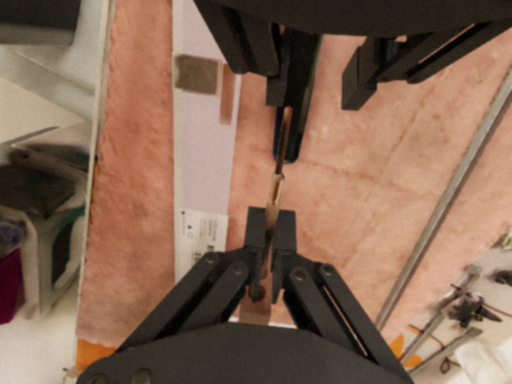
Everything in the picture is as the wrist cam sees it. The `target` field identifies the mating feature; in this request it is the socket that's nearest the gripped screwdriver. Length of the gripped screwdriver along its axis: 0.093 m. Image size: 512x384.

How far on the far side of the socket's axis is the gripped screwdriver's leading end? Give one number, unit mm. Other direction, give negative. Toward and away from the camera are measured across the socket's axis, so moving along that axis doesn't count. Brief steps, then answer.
Leading end at [261, 273], socket at [256, 292]
Gap along the axis ≈ 28.9 mm
Pushed straight in, it lands at [256, 297]
Its miss has a component of 5.1 px closer to the camera
Scale that way ≈ 1.59 px/mm
Offset = 5.1 / 1.59 = 3.2 mm
=> -3.2
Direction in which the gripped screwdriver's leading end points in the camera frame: [-0.08, 0.72, 0.69]
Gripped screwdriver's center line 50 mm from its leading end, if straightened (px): [272, 210]
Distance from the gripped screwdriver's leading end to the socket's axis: 3.3 mm
